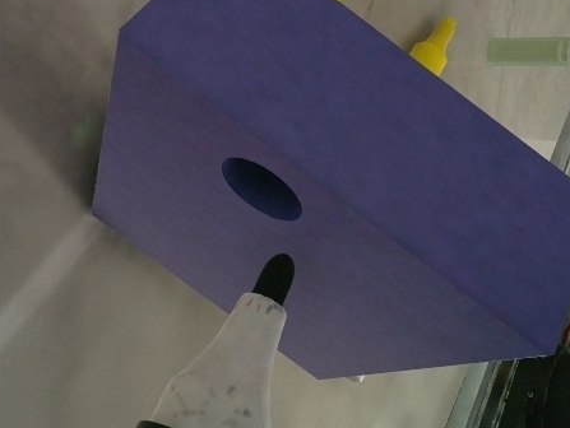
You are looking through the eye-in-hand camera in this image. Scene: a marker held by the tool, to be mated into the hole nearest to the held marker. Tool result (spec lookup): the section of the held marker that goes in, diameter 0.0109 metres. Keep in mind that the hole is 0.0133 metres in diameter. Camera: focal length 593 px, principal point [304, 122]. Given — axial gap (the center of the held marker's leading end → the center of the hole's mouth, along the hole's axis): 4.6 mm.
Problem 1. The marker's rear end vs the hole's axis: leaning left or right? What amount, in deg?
right, 7°
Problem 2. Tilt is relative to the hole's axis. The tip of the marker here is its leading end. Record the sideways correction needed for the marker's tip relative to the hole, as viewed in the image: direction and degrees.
Right, 7°
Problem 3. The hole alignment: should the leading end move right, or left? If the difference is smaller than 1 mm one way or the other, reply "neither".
left
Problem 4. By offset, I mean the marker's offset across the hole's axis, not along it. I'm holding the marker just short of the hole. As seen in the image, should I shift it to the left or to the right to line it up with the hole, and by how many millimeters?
To the left, 8 mm
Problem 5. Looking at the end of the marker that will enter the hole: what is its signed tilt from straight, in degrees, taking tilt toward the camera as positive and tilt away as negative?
-4°
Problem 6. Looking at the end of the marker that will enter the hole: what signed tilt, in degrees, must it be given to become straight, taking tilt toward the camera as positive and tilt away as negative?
4°
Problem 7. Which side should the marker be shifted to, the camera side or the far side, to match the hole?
The camera side, 3 mm.
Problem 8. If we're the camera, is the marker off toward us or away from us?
away from us
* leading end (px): [286, 255]
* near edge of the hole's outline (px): [271, 171]
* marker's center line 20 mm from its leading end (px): [223, 397]
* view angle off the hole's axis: 66°
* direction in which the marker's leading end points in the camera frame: [0.36, -0.72, 0.59]
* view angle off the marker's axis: 66°
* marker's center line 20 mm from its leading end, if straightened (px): [203, 388]
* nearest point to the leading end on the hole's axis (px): [242, 215]
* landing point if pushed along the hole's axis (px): [303, 229]
